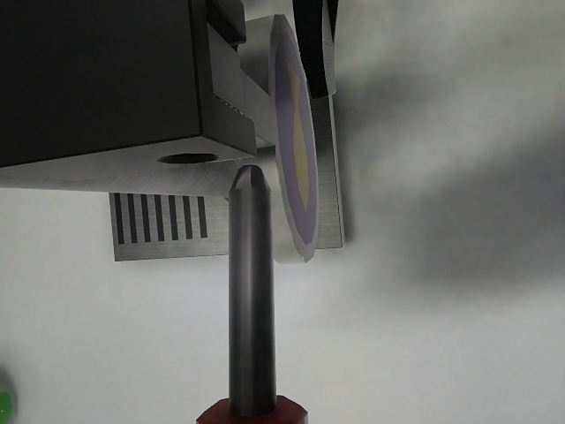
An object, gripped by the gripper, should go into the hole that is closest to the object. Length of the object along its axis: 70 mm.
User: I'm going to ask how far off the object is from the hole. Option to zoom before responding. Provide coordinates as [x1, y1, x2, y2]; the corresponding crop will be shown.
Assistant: [70, 100, 360, 390]
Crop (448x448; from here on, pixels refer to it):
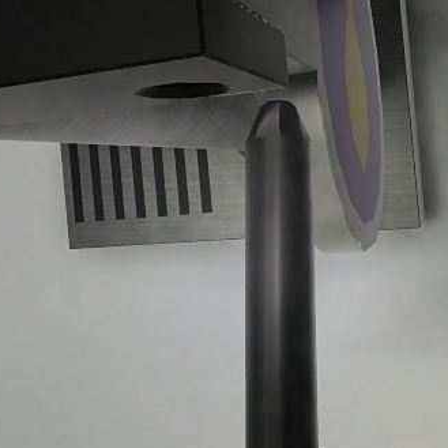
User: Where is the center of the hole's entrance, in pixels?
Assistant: [184, 87]
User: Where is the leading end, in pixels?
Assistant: [278, 103]
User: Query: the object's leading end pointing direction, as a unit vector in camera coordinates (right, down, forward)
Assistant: [-0.03, -0.98, 0.17]
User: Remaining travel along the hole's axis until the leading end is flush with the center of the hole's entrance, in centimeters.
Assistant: 0.26 cm
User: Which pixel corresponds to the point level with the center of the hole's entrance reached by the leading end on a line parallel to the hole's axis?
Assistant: [276, 77]
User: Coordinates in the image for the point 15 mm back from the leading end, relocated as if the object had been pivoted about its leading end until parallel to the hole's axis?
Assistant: [291, 255]
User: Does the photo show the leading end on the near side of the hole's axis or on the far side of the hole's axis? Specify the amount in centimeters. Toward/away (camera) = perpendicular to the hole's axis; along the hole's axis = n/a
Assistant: 0.24 cm to the near side
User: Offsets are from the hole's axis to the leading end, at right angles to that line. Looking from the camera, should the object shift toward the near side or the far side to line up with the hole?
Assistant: Far side
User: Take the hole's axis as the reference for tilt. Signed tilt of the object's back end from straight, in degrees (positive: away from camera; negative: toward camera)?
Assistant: -9°
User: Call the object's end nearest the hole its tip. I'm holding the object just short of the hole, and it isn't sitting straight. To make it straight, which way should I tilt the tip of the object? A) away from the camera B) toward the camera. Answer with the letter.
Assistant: B
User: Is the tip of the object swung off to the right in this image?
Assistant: Yes.
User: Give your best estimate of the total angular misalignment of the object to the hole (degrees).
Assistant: 11
